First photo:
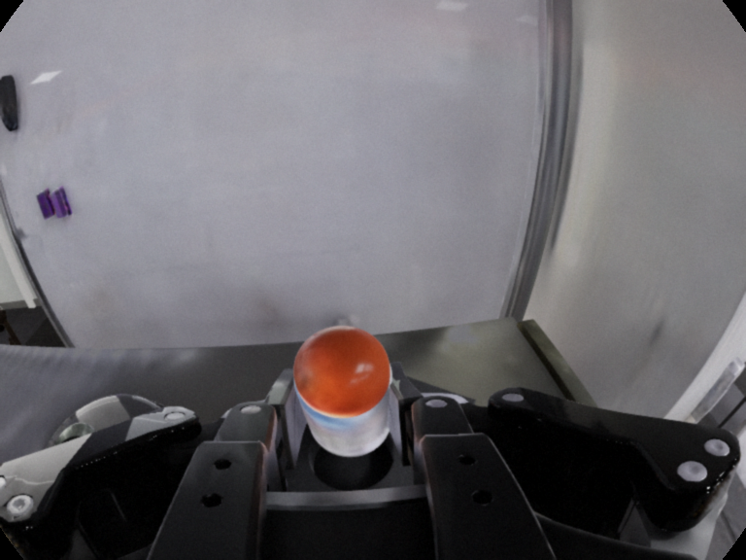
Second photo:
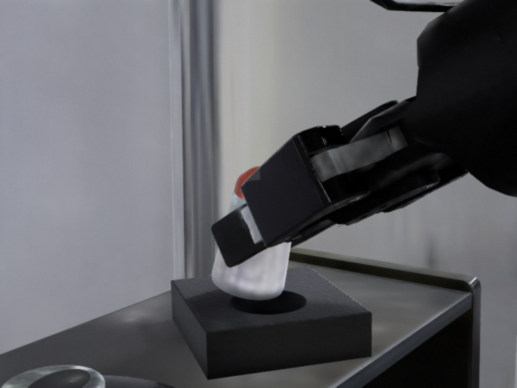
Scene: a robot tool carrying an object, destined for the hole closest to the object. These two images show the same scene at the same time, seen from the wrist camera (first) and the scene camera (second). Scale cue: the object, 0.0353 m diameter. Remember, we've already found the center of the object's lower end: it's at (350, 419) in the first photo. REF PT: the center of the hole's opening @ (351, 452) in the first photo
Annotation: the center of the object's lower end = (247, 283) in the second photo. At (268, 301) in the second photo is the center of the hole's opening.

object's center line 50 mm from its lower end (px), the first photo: (341, 366)
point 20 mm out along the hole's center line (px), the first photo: (346, 428)
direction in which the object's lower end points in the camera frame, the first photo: [-0.01, 0.69, 0.72]
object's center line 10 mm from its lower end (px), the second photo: (251, 264)
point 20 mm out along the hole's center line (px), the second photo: (267, 260)
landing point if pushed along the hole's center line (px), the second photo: (247, 296)
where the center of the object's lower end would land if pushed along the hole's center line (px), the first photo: (351, 426)

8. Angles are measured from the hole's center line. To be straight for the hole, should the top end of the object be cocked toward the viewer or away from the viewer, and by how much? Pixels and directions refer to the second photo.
Away from the viewer, 9°

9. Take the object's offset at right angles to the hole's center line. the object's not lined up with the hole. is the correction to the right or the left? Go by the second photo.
to the right

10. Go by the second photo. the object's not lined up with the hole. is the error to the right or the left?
to the left

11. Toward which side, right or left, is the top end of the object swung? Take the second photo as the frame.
right

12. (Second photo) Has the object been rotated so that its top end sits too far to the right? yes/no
yes

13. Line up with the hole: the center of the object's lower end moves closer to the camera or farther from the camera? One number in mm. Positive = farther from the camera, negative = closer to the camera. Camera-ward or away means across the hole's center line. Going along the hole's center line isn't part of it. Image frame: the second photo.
-9
